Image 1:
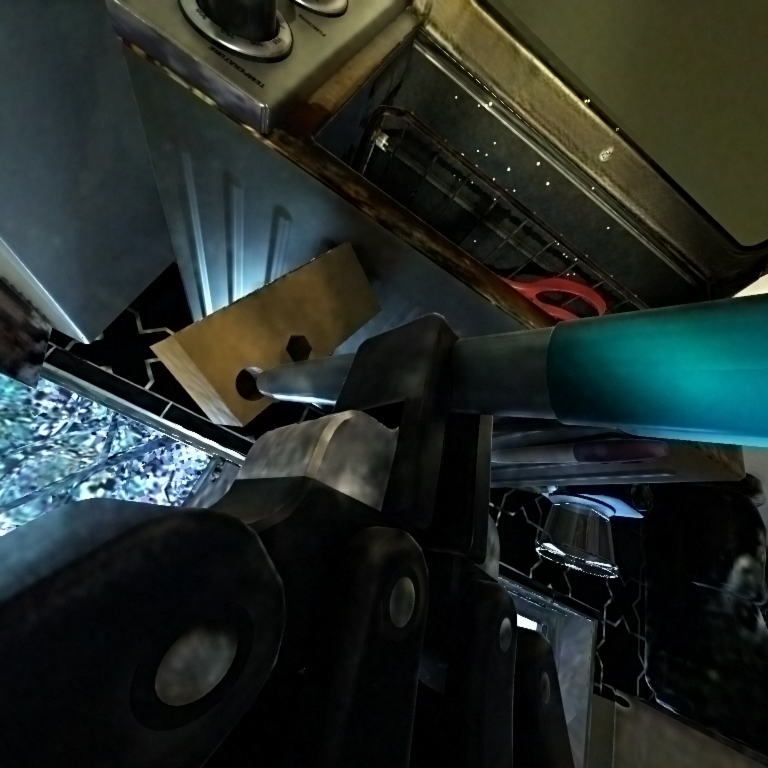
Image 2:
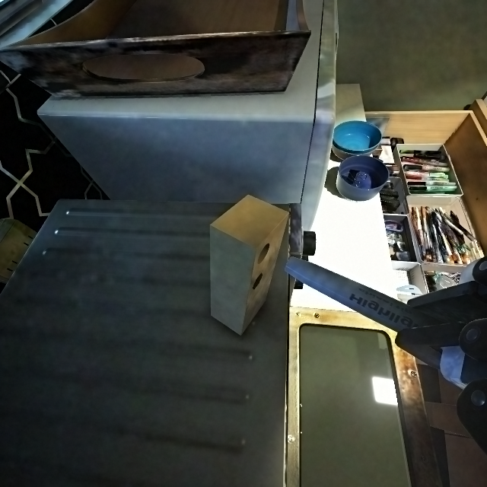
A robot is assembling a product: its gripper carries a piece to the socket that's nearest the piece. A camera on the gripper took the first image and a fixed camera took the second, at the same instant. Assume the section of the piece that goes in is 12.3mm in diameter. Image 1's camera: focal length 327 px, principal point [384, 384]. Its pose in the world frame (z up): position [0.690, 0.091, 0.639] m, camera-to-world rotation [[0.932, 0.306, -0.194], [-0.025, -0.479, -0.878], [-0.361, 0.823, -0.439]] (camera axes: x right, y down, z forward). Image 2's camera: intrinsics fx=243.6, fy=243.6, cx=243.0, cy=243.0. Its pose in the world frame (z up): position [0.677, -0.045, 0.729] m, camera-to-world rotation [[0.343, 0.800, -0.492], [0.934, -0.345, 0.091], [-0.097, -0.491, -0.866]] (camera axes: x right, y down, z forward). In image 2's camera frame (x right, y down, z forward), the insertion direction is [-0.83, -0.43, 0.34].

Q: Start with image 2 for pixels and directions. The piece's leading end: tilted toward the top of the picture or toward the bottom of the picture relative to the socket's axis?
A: down
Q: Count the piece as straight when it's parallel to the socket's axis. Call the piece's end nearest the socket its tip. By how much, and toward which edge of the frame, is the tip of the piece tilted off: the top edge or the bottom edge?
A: 2° toward the bottom edge
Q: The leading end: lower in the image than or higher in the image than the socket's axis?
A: higher
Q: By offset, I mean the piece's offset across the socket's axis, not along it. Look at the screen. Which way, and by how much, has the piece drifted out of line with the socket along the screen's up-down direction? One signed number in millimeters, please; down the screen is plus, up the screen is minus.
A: -2 mm
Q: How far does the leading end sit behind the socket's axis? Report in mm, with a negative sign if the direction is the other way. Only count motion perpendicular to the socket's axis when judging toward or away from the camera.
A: -1
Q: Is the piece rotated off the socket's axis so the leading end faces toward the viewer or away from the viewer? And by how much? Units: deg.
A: away, 2 deg
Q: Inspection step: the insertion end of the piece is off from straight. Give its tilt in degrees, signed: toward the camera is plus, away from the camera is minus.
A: -2°
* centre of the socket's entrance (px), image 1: [252, 383]
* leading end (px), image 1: [268, 382]
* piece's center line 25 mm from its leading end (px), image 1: [305, 381]
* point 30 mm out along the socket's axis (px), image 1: [293, 380]
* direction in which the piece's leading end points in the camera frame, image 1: [-0.71, 0.01, 0.70]
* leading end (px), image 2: [288, 263]
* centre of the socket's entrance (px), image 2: [263, 253]
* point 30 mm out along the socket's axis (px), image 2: [310, 278]
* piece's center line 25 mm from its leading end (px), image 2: [330, 284]
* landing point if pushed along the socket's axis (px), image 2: [264, 251]
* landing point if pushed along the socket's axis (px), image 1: [249, 384]
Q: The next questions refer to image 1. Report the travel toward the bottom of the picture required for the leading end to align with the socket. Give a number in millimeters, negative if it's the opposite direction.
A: 0
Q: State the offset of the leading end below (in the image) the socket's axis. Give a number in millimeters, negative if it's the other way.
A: 0
